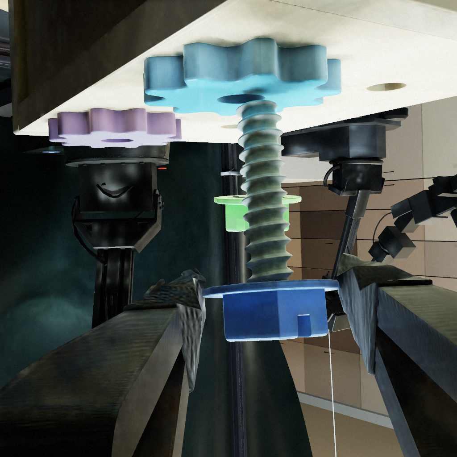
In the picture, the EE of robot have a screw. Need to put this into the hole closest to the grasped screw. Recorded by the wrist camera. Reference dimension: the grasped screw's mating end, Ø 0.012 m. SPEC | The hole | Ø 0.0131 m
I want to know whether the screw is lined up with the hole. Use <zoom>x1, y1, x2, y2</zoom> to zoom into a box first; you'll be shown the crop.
<zoom>90, 40, 310, 260</zoom>
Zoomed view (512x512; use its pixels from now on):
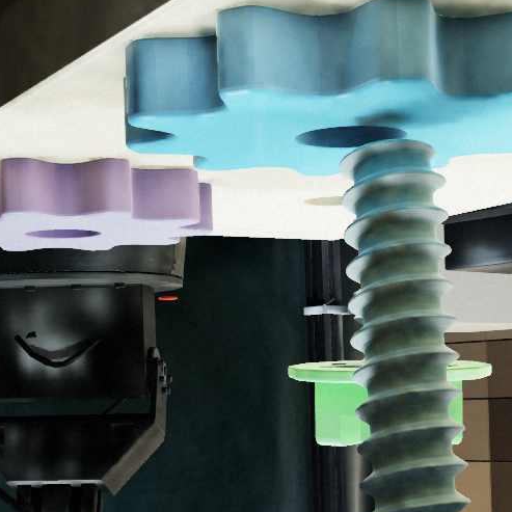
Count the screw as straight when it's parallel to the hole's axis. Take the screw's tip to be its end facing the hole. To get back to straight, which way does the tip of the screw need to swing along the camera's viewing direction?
Toward the camera
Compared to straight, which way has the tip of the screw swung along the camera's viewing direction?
Away from the camera
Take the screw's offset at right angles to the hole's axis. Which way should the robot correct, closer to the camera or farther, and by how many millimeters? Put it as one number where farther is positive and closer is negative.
+7 mm
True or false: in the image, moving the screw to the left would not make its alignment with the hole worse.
True
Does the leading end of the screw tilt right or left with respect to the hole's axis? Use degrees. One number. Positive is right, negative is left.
-2
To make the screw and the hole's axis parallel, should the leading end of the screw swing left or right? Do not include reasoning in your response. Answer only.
right
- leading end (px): (386, 153)
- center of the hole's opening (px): (350, 137)
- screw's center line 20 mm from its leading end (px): (398, 325)
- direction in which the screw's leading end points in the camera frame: [-0.06, -0.99, 0.16]
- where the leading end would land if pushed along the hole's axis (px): (385, 123)
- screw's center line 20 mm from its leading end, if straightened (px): (392, 331)
